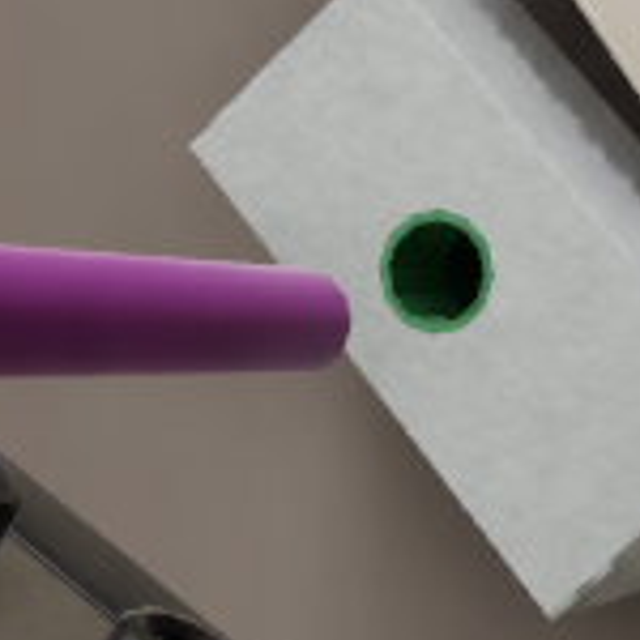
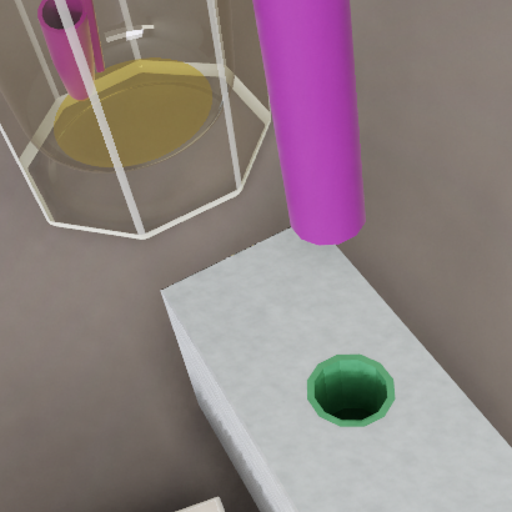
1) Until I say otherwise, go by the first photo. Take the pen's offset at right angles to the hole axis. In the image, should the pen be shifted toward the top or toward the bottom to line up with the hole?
Toward the top
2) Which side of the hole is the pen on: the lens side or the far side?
the lens side
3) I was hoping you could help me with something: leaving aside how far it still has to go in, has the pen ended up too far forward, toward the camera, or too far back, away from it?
forward
